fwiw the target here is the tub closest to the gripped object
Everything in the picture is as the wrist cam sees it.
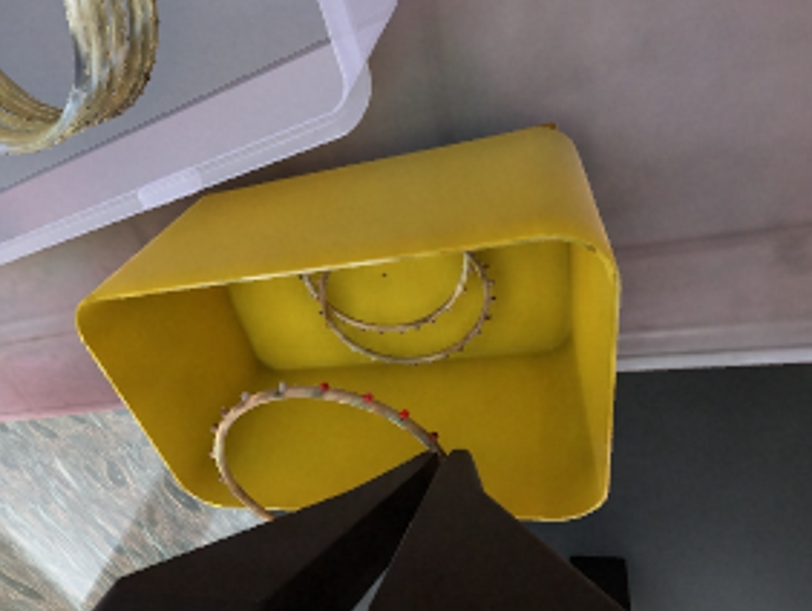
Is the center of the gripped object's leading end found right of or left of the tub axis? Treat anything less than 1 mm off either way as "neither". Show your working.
Leading end at (332, 475), tub at (333, 412)
Gap along the axis ≈ 22.5 mm
Pushed straight in, it lands at (354, 407)
Its miss has a component of 18.8 px right
Scale that way ≈ 3.96 px/mm
Offset = 18.8 / 3.96 = 4.7 mm
Final answer: Right
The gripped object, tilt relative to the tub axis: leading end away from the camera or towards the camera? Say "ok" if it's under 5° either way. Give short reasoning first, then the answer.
If it were straight, the gripped object would be seen about 52° from end-on
It's seen about 53° from end-on
Its tail end leans 53 - 52 = 1° away from the camera, so its leading end points towards the camera
Final answer: ok
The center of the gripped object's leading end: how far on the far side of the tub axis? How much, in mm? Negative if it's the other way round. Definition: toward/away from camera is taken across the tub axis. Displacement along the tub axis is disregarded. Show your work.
Leading end at (332, 475), tub at (333, 412)
Gap along the axis ≈ 22.5 mm
Pushed straight in, it lands at (354, 407)
Its miss has a component of 11.1 px towards the camera
Scale that way ≈ 2.76 px/mm
Offset = 11.1 / 2.76 = 4.0 mm
Final answer: -4.0
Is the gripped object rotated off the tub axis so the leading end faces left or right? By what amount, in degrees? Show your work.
Leading end at (332, 475)
10 mm back along its center line: (321, 511)
If it were straight, that would be at (321, 510)
The difference has a component of 0.4 px right
At about 4.69 px/mm, that's 0.4 / 4.69 = 0.1 mm
Its tail end leans asin(0.1 / 10) = 1° that way, so its leading end points left
Final answer: Left, 1°
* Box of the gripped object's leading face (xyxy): [213, 378, 465, 547]
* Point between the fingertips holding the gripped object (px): (450, 477)
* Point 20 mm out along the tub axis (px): (312, 470)
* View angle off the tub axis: 46°
